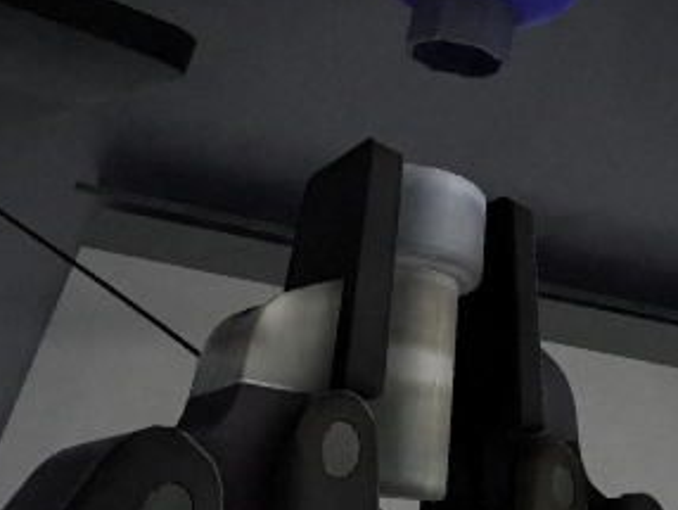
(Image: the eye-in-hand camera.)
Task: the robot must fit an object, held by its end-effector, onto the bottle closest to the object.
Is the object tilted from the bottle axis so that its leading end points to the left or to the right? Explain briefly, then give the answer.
Leading end at [412, 197]
30 mm back along its center line: [392, 373]
If it were straight, that would be at [376, 372]
The difference has a component of 16.0 px to the right
At about 5.9 px/mm, that's 16.0 / 5.9 = 2.7 mm
Its tail end leans asin(2.7 / 30) = 5° that way, so its leading end points to the left
Answer: left
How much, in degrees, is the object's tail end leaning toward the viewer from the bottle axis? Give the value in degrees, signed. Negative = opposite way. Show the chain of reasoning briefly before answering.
If it were straight, the object would be seen about 83° from end-on
It's seen about 67° from end-on
Its tail end leans 83 - 67 = 16° toward the viewer, so its leading end points away from the viewer
Answer: 16
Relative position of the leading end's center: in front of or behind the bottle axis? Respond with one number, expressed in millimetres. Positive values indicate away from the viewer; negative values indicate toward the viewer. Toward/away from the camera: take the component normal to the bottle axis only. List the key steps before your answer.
Leading end at [412, 197], bottle at [455, 59]
Gap along the axis ≈ 29.1 mm
Pushed straight on, it lands at [440, 60]
Its miss has a component of 3.5 px away from the viewer
Scale that way ≈ 1.61 px/mm
Offset = 3.5 / 1.61 = 2.2 mm
Answer: 2.2
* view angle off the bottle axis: 70°
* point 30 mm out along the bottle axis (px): [427, 203]
